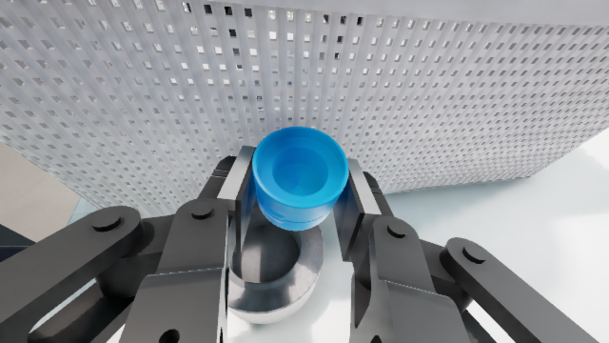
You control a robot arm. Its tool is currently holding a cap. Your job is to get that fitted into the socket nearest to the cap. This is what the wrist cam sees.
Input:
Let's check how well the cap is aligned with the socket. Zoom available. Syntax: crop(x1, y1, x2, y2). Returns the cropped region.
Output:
crop(210, 140, 410, 340)
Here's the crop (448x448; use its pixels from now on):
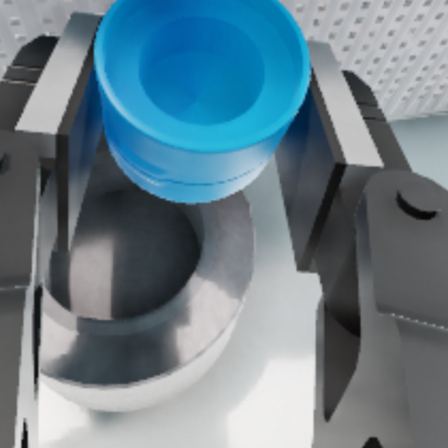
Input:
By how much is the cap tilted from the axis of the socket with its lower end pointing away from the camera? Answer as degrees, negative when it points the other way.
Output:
7
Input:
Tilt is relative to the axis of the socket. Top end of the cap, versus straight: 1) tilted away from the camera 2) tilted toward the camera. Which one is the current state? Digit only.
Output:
2
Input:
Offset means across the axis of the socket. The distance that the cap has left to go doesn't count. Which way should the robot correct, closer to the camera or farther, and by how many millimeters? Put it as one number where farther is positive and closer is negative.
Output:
-12 mm
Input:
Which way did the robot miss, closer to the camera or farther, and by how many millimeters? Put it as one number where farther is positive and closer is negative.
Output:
+12 mm
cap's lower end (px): (192, 122)
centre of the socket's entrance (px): (121, 232)
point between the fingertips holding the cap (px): (195, 86)
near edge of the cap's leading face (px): (197, 206)
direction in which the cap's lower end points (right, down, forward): [-0.12, 0.54, 0.84]
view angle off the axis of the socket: 23°
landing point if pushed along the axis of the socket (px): (188, 177)
